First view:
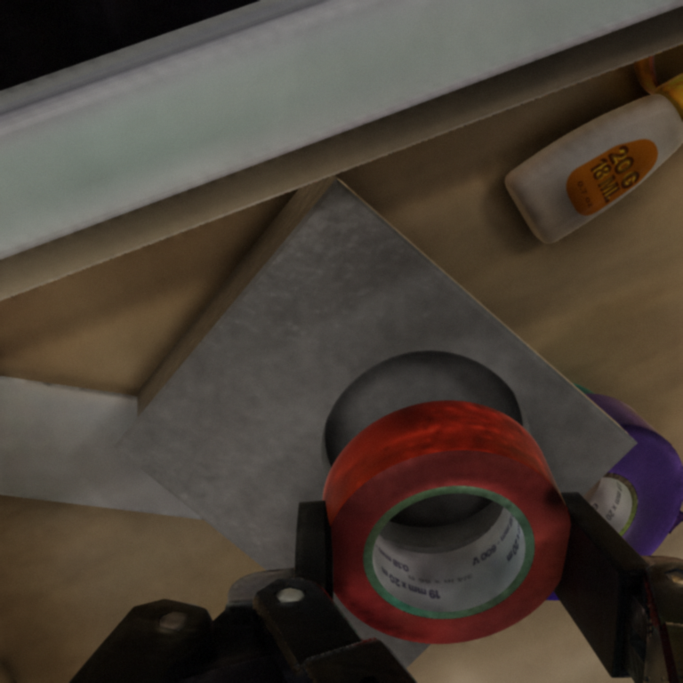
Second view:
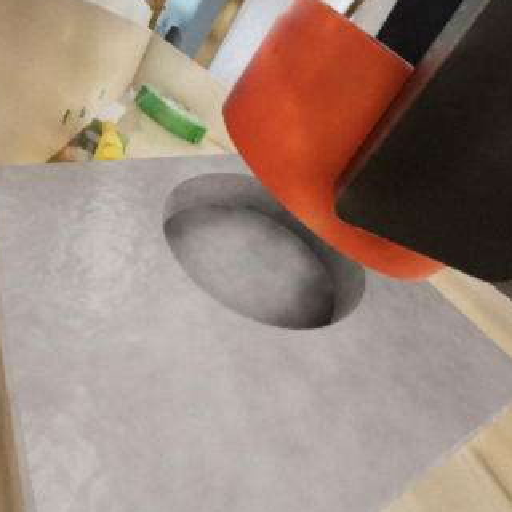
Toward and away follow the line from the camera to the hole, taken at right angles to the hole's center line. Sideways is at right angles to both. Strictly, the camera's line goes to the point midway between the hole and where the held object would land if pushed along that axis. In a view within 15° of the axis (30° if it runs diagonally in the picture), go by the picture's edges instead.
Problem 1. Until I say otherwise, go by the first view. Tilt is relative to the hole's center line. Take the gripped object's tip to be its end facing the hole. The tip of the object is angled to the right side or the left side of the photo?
It is angled to the left side.
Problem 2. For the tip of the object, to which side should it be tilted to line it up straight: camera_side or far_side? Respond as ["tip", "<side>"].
["tip", "far_side"]
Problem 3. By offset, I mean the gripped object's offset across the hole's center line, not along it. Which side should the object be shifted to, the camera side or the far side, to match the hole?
The camera side, 4.9 mm.
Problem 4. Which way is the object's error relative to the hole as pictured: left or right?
Right
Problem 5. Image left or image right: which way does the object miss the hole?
Image right
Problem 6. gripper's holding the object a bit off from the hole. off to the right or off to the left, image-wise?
to the right
